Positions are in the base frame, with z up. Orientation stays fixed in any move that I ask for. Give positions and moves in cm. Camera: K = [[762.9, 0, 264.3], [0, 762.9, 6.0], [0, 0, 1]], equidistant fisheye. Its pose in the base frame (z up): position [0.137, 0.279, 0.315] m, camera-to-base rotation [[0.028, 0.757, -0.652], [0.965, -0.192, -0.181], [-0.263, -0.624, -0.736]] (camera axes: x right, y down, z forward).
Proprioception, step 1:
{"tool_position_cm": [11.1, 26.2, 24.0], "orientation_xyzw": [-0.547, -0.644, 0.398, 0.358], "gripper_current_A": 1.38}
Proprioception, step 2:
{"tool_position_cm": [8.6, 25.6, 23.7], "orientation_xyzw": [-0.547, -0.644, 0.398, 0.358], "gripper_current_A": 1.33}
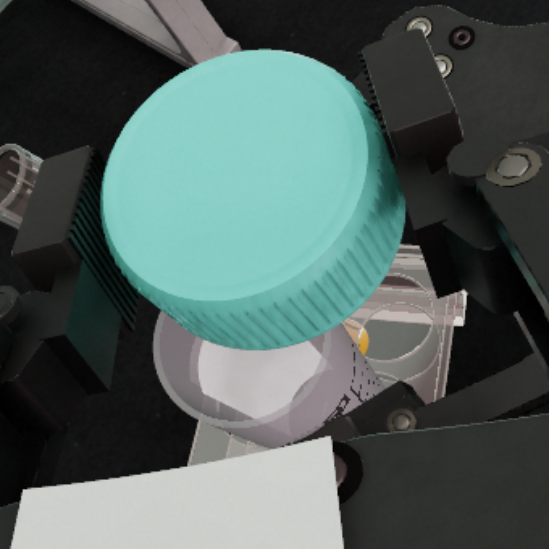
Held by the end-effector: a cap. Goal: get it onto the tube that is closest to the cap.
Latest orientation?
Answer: [-0.547, -0.644, 0.398, 0.358]

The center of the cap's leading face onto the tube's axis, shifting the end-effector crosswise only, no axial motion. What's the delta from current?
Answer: [0.8, -1.1, 0.0]

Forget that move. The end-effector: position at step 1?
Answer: [11.1, 26.2, 24.0]

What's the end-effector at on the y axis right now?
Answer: 25.6

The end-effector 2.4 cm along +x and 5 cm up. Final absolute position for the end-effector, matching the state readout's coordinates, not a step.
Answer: [11.0, 25.6, 28.7]
